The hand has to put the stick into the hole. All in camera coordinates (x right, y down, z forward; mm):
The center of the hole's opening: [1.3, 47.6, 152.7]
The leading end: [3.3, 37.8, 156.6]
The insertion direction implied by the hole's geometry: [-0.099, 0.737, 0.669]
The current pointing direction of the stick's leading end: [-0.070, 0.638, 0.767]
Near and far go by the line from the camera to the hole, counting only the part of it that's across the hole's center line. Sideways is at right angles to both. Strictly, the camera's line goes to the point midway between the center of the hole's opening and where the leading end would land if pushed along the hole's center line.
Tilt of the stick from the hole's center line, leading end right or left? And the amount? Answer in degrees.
0°
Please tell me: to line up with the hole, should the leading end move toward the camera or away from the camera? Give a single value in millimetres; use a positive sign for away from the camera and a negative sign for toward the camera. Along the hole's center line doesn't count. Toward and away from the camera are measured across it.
-9.7
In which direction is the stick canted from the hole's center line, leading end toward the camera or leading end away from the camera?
away
